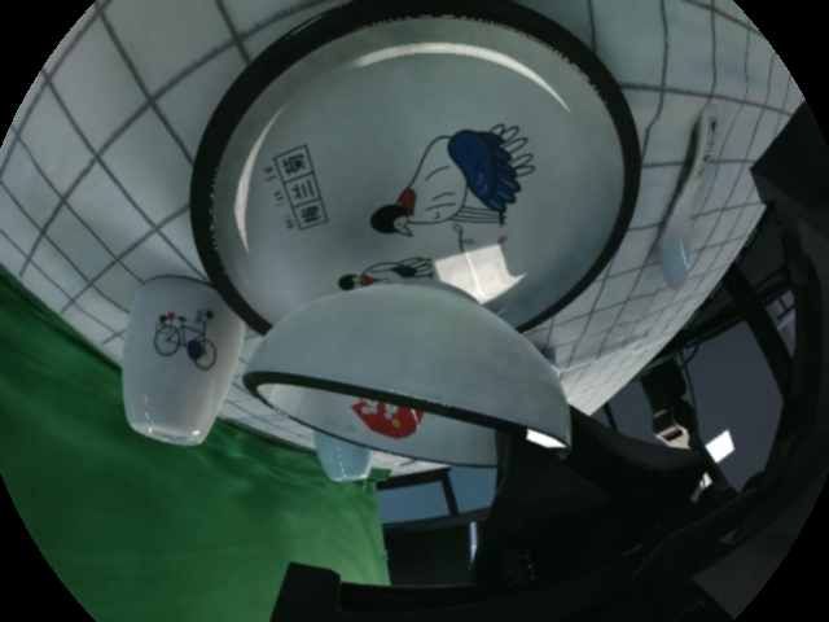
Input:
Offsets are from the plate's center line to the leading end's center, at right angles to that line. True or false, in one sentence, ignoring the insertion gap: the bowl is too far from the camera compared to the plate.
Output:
True, it is too far from the camera.
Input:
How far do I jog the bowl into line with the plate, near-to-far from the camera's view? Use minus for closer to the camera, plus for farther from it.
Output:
-16.3 mm
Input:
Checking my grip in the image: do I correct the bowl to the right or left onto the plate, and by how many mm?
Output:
Right, 7.5 mm
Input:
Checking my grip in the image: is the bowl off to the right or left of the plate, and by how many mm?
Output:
Left, 7.5 mm
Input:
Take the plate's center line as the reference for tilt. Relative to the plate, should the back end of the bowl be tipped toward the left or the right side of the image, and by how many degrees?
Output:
Toward the right side, 22 degrees
